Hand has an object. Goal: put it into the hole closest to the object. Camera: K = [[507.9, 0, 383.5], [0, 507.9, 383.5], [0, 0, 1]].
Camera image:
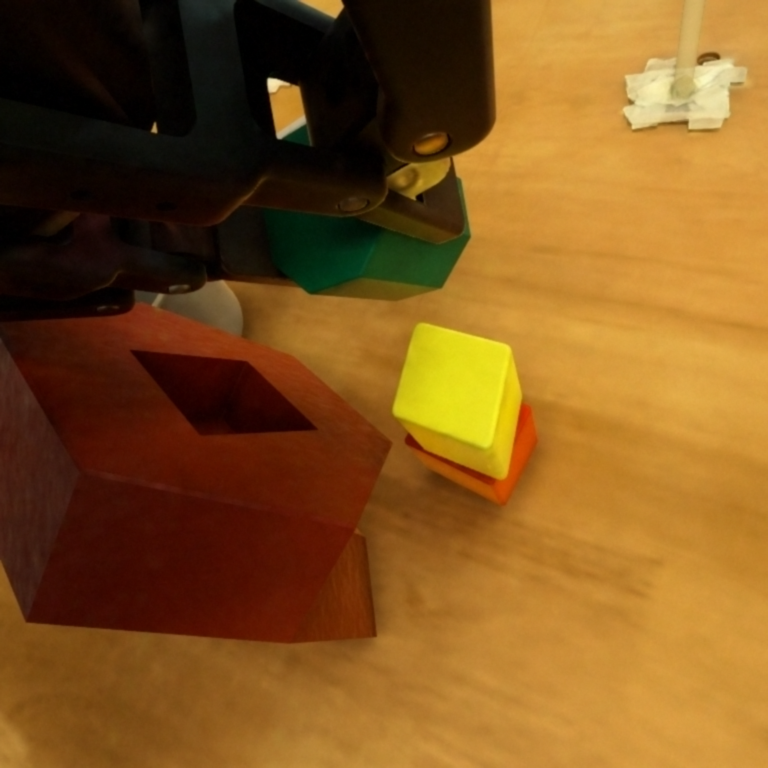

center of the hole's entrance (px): [228, 391]
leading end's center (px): [338, 283]
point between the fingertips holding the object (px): [380, 227]
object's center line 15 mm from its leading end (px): [362, 232]
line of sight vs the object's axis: 74°
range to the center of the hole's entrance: 14.6 cm
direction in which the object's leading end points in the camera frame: [-0.45, 0.80, 0.40]
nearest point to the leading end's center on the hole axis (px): [285, 260]
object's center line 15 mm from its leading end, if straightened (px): [363, 231]
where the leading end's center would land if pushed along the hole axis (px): [279, 405]

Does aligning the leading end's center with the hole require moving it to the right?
no

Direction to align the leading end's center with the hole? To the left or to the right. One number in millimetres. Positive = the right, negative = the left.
-15

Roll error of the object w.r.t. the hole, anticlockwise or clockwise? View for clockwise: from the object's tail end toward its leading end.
anticlockwise

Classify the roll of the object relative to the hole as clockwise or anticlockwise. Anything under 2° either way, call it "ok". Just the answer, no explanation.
anticlockwise

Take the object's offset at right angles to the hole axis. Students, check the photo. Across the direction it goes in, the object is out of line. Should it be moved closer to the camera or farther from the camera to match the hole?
Closer

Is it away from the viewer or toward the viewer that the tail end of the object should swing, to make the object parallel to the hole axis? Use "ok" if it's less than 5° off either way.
away
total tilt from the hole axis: 7°
